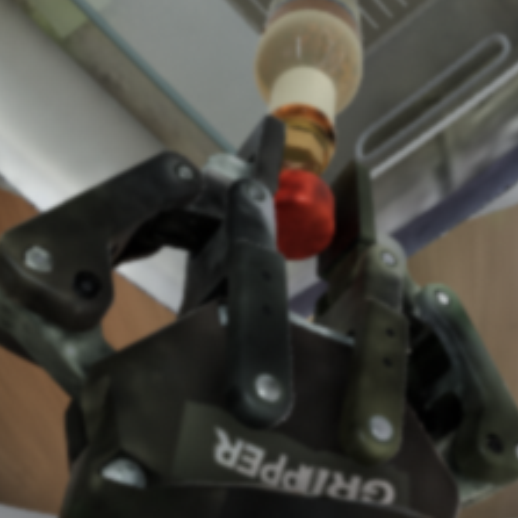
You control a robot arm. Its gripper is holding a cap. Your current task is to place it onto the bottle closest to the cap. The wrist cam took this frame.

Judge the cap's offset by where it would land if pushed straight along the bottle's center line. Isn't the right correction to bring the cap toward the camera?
Yes

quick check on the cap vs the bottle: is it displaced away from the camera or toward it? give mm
away from the camera, 3.4 mm

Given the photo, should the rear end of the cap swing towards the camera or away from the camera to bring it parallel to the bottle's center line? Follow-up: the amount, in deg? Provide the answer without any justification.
2° towards

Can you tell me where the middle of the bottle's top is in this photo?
(292, 170)

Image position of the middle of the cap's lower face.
(293, 202)

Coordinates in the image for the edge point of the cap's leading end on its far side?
(289, 232)

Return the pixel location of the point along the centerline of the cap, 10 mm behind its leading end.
(291, 223)

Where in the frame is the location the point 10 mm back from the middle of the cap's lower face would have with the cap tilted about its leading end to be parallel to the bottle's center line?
(290, 222)

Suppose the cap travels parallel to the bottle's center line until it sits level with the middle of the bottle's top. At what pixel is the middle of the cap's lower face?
(296, 180)
